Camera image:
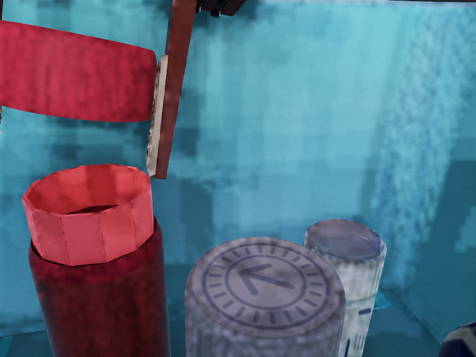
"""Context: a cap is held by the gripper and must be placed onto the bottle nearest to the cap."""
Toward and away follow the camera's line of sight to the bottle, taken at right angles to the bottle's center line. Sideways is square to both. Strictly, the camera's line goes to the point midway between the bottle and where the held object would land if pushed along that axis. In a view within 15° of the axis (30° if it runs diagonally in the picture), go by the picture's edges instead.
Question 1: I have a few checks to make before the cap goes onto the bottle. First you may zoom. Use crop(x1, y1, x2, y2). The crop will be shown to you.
crop(0, 0, 280, 280)
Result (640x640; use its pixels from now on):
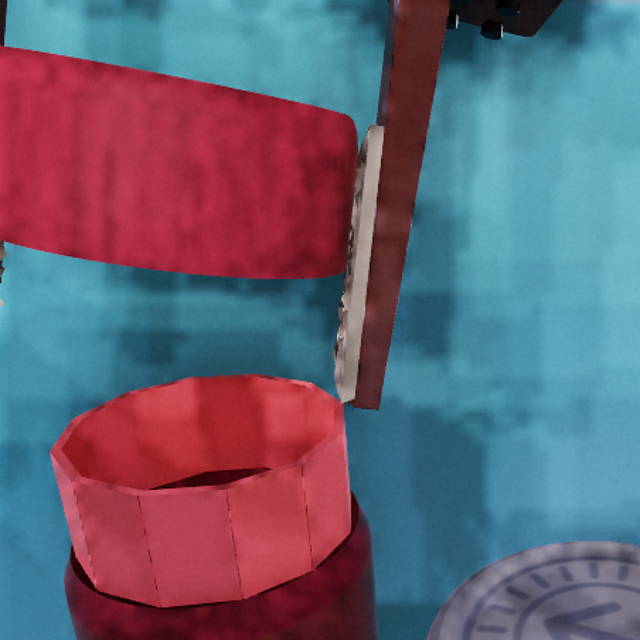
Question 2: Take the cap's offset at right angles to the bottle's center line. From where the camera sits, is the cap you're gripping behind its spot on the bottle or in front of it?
Behind
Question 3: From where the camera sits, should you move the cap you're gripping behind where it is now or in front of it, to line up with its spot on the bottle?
In front
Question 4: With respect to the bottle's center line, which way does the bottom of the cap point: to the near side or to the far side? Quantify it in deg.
5° to the near side
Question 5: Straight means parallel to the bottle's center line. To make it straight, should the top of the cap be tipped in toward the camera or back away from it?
It should be tipped 5 degrees in toward the camera.
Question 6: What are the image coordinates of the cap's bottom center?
[174, 244]
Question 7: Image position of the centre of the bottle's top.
[206, 425]
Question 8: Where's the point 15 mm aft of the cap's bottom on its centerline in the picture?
[180, 137]
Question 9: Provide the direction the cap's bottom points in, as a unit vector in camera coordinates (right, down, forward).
[-0.17, 0.95, 0.26]
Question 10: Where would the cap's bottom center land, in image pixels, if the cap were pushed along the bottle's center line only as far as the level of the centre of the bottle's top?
[201, 419]
